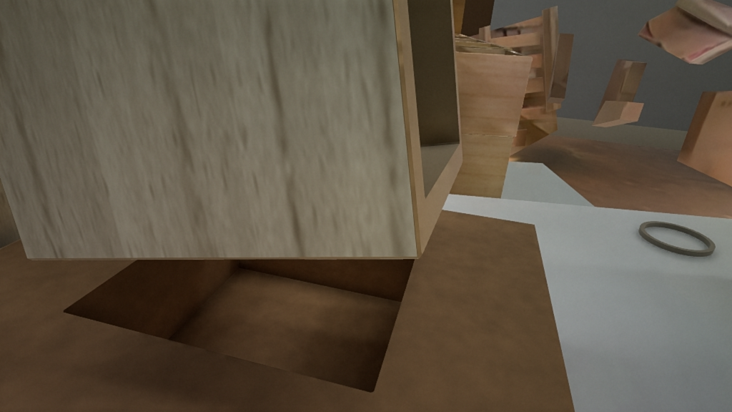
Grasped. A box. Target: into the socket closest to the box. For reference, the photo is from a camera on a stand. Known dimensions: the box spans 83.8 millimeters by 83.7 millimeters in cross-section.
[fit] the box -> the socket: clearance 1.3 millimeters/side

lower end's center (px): (293, 201)
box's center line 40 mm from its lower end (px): (267, 45)
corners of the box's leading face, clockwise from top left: (26, 261), (244, 178), (463, 162), (421, 260)
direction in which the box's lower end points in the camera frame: [0.12, 0.96, 0.24]
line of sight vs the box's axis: 78°
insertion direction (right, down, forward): [-0.06, 0.91, 0.42]
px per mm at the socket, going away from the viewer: 1.6
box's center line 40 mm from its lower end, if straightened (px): (291, 43)
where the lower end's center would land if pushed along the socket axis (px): (294, 291)

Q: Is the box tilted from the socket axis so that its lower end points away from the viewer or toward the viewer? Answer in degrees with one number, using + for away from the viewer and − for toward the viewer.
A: -12

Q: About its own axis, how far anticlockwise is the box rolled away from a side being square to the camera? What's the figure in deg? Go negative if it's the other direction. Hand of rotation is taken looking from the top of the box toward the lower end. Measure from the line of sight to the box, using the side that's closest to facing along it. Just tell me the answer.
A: -28

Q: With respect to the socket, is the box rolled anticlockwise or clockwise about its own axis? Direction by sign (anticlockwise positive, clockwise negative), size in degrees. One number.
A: -1

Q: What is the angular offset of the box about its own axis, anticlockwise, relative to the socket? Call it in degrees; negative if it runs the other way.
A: -1

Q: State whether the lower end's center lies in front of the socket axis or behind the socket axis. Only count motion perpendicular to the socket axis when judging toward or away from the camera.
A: in front

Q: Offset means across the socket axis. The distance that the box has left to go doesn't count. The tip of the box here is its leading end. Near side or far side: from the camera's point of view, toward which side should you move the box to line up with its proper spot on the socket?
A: Far side

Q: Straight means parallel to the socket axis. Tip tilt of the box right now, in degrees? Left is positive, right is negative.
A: -8°

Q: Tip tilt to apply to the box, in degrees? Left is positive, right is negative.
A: +8°
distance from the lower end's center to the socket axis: 18.6 mm
